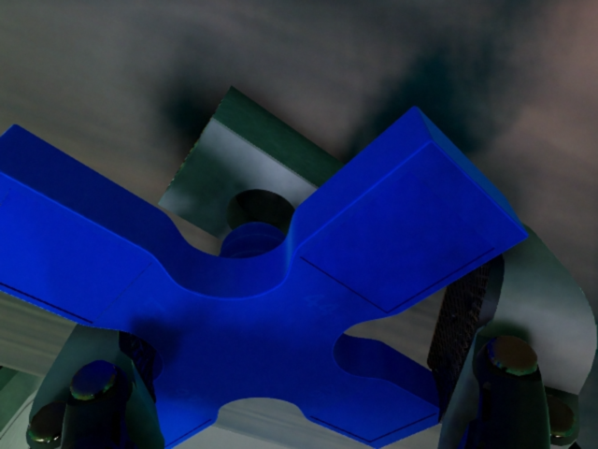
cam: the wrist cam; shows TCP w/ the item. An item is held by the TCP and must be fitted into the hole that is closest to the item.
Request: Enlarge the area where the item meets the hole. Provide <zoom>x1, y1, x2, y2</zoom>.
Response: <zoom>170, 110, 430, 370</zoom>
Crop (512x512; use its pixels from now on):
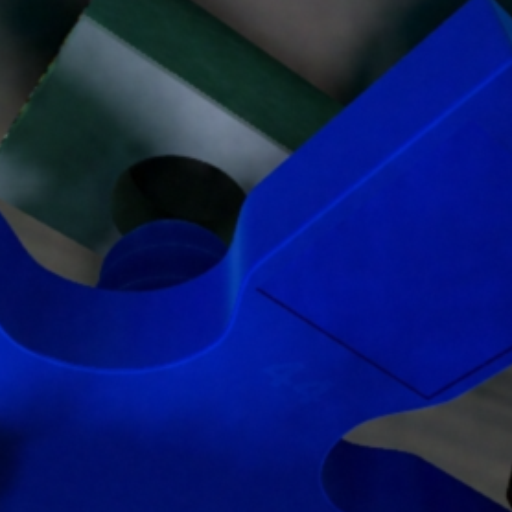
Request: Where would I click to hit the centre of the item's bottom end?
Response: (174, 257)
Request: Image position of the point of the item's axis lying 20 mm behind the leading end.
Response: (165, 354)
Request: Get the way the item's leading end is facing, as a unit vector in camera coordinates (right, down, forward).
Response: [-0.01, -0.65, 0.76]
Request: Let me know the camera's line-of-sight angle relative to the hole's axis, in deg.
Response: 41.2 degrees
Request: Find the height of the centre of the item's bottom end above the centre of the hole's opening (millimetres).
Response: 4 mm
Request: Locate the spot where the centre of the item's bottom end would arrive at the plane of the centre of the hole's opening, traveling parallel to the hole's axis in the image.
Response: (179, 239)
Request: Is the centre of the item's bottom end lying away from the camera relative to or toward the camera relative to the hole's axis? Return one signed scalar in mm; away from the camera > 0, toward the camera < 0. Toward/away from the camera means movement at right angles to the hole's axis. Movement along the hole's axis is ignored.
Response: +5
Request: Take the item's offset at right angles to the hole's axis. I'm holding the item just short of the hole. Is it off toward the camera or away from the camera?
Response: It's off away from the camera.
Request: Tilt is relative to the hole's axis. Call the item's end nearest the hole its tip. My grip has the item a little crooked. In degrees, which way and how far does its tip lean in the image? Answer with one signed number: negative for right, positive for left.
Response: 6.9°
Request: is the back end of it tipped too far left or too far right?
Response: right
